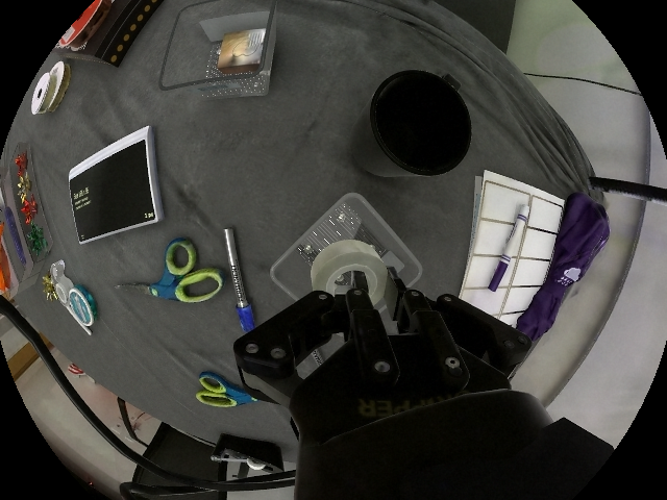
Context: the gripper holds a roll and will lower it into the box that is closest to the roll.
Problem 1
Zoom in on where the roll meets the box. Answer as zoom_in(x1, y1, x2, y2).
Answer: zoom_in(170, 10, 490, 330)
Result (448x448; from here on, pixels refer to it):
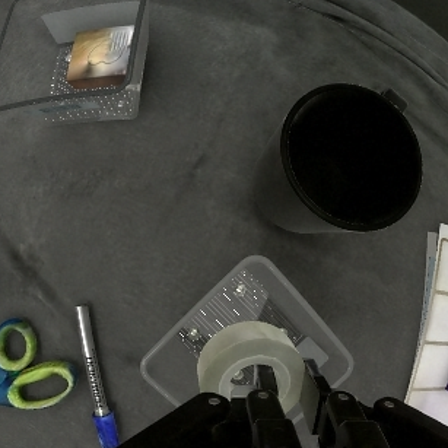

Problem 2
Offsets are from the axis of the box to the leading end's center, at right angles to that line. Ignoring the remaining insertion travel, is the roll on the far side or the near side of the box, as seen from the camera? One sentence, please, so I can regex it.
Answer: It is on the near side.

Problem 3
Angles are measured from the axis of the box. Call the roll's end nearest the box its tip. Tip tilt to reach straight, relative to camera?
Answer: 11° away from the camera.

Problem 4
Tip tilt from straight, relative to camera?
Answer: 11° toward the camera.

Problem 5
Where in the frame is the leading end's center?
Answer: [249, 365]

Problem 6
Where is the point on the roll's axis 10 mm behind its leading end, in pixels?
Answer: [253, 376]

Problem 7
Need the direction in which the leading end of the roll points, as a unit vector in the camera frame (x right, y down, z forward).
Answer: [-0.14, -0.45, 0.88]

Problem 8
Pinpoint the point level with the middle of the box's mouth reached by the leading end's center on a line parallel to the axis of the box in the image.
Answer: [245, 353]
